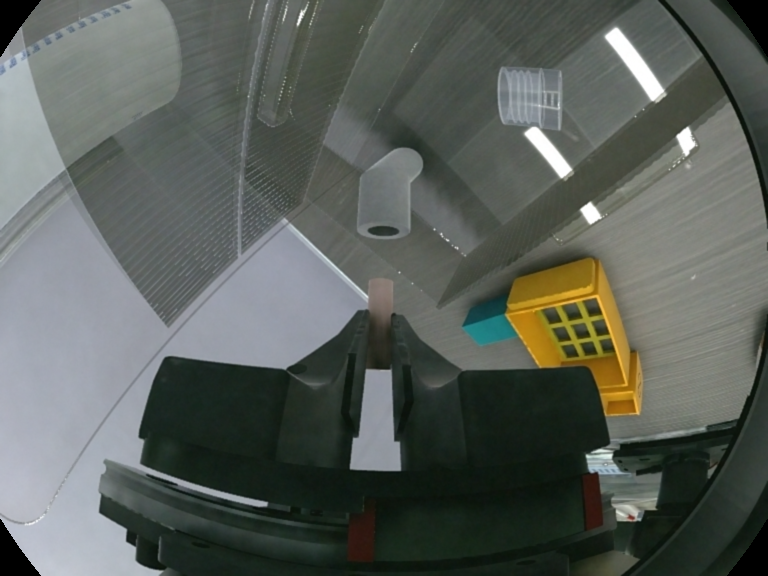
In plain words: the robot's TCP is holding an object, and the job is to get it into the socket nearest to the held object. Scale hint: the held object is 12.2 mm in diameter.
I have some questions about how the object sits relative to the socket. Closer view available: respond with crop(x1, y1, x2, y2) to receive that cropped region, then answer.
crop(260, 190, 450, 380)
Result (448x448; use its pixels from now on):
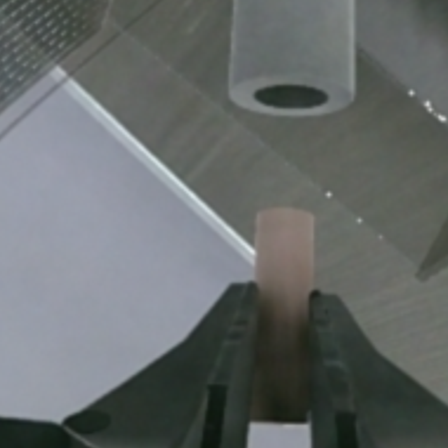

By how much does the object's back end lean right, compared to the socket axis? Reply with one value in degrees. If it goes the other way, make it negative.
0

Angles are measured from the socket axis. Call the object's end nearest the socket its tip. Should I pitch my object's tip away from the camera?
No.

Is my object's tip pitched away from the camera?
Yes.
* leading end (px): (285, 216)
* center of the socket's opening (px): (291, 97)
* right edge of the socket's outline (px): (329, 98)
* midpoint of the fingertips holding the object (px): (284, 280)
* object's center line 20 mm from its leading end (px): (282, 308)
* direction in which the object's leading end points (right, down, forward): [0.03, -0.96, 0.28]
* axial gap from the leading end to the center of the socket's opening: 27 mm
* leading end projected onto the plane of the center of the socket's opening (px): (289, 96)
